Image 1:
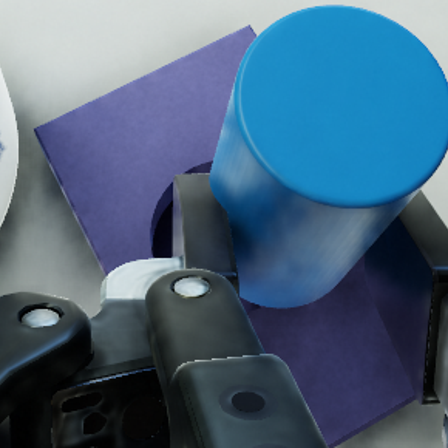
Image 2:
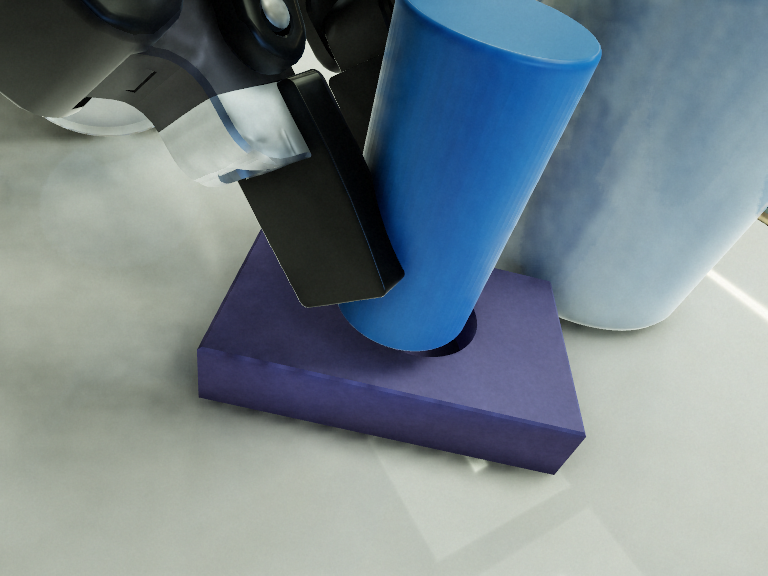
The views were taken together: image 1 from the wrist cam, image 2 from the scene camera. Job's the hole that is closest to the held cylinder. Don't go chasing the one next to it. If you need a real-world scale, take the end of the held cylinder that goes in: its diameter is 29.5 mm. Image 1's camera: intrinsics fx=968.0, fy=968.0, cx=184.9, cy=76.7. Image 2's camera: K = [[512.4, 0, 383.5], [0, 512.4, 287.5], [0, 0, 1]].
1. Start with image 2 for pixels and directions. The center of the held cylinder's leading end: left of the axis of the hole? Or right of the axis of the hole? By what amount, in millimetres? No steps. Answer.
3.9 mm left

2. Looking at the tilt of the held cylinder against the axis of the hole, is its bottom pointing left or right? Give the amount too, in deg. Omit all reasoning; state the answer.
1° left

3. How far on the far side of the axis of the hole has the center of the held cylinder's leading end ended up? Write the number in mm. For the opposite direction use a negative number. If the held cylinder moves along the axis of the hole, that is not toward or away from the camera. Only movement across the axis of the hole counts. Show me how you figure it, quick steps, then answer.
Image 2: bottom at x=401, y=298, hole at x=416, y=308
Image 1: bottom at x=276, y=229, hole at x=228, y=234
Let g be the gap along the axis, d the offset away from image 2's camera, and s the offset to the right in image 2
s ≈ -3.9 mm
In image 2 it looks 0.9 mm out along the axis: 0.76 g + 0.66 d + 0.01 s = 0.9
In image 1 it looks 8.6 mm across the axis (right is positive): -0.86 d - 0.52 s = 8.6
Solving: g = 7.9 mm, d = -7.6 mm
Answer: -7.6

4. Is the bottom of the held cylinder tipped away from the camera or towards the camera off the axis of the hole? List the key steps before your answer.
Bottom at x=401, y=298
50 mm back along its center line: x=479, y=76
If it were straight, that would be at x=475, y=67
The difference has a component of 6.9 px towards the camera
At about 1.9 px/mm, that's 6.9 / 1.9 = 3.6 mm
Its upper end leans asin(3.6 / 50) = 4° that way, so its bottom points away from the camera
Answer: away
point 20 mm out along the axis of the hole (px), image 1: x=233, y=206
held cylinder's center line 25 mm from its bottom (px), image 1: x=299, y=185
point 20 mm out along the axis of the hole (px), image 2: x=439, y=241
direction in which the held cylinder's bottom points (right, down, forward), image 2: [-0.21, 0.69, 0.70]
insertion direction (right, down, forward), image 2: [-0.21, 0.74, 0.64]
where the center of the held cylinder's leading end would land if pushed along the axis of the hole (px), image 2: x=393, y=323
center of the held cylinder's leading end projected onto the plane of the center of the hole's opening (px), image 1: x=272, y=239
